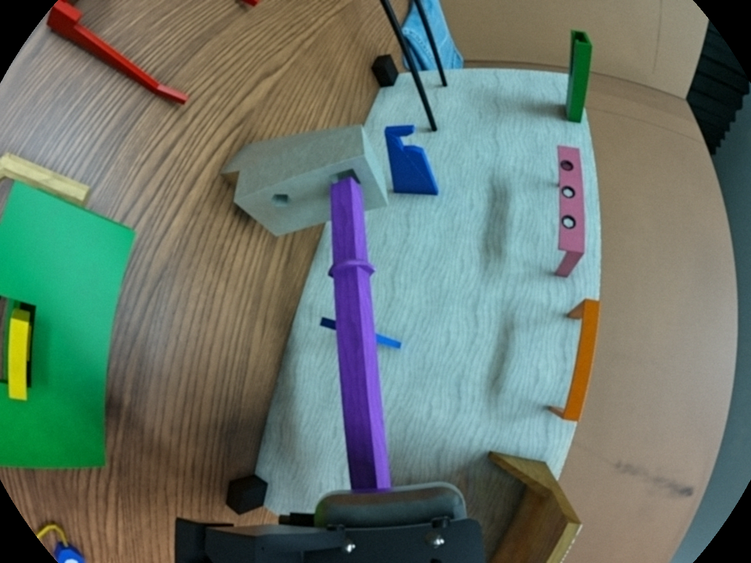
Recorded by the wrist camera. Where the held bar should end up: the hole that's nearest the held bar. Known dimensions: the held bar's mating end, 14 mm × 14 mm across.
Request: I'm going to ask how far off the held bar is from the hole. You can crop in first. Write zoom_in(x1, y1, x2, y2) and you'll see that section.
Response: zoom_in(270, 140, 410, 280)
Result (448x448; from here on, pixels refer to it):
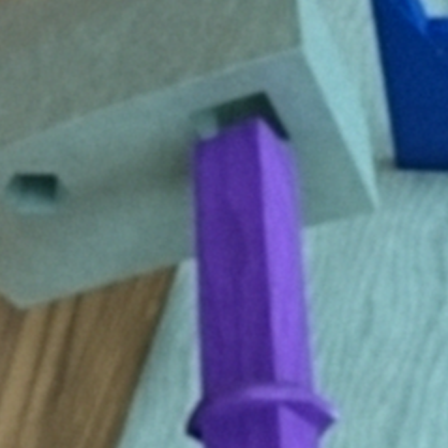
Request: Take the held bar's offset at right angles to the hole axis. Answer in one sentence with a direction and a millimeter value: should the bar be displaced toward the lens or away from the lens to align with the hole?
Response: It should be displaced 3.6 mm toward the lens.
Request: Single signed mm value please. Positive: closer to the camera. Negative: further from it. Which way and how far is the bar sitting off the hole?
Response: -3.6
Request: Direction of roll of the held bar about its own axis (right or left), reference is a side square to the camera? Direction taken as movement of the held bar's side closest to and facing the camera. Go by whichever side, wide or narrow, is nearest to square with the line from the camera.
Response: left
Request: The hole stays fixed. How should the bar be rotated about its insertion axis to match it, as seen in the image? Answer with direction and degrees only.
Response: clockwise 8 degrees
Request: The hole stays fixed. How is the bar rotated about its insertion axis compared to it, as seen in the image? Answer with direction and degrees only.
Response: counterclockwise 8 degrees
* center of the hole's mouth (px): [240, 126]
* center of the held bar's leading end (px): [243, 149]
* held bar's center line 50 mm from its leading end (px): [258, 393]
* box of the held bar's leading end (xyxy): [192, 116, 294, 180]
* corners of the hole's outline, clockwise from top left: [186, 113], [265, 89], [292, 139], [218, 161]
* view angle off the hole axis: 48°
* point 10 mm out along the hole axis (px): [242, 168]
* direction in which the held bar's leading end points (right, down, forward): [-0.09, -0.94, 0.34]
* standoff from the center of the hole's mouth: 2.6 mm
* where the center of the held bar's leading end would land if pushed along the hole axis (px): [243, 139]
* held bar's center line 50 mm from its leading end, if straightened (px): [259, 390]
